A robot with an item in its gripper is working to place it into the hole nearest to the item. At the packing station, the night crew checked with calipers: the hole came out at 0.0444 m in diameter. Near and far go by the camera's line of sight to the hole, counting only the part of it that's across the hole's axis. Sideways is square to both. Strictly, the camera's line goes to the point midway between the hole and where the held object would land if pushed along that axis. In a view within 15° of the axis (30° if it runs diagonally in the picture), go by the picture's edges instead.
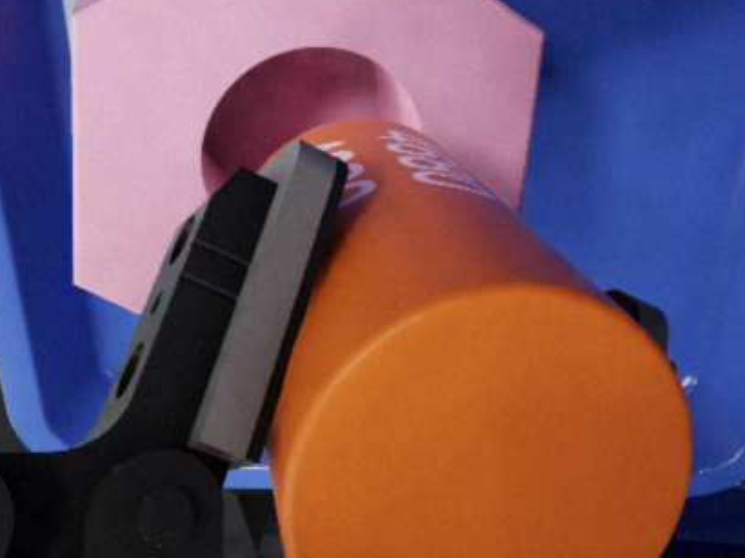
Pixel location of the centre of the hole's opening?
[315, 156]

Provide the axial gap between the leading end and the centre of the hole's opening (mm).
25.1

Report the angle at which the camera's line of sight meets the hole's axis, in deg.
22.0

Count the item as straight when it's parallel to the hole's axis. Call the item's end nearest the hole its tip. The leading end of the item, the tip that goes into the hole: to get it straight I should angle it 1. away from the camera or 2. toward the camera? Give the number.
2

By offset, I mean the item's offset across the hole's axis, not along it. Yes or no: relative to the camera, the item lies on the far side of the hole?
Yes

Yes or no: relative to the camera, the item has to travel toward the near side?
Yes

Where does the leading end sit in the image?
[357, 238]

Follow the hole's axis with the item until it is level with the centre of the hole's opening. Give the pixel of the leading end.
[330, 187]

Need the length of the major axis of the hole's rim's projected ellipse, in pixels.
226

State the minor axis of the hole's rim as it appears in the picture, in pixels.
208

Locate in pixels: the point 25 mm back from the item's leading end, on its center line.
[388, 294]

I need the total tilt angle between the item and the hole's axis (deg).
4.9
